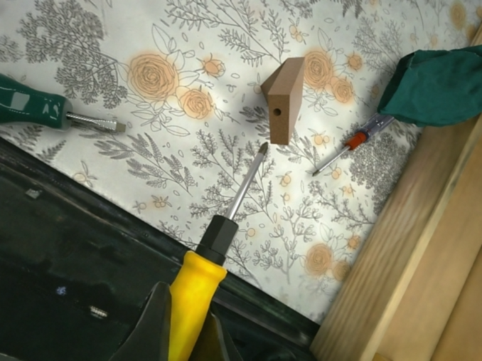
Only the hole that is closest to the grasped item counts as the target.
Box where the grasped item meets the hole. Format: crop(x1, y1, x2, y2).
crop(220, 90, 320, 190)
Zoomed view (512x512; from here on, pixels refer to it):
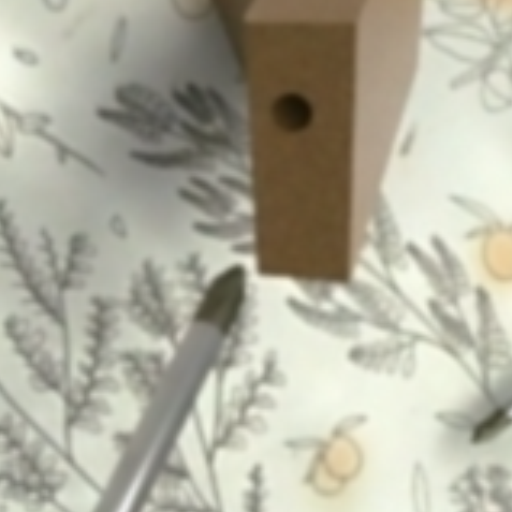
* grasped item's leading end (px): [240, 266]
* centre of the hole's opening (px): [291, 112]
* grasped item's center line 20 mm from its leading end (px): [160, 426]
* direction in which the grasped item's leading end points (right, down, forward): [0.43, -0.83, 0.37]
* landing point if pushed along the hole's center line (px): [303, 118]
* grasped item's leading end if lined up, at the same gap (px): [227, 259]

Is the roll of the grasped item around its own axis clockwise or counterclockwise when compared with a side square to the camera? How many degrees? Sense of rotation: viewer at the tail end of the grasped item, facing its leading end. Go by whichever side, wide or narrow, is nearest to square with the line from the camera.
counterclockwise, 24°

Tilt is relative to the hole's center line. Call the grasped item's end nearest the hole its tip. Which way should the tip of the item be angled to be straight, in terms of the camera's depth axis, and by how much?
Away from the camera, 16°

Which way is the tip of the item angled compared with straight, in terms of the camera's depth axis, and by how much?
Toward the camera, 16°
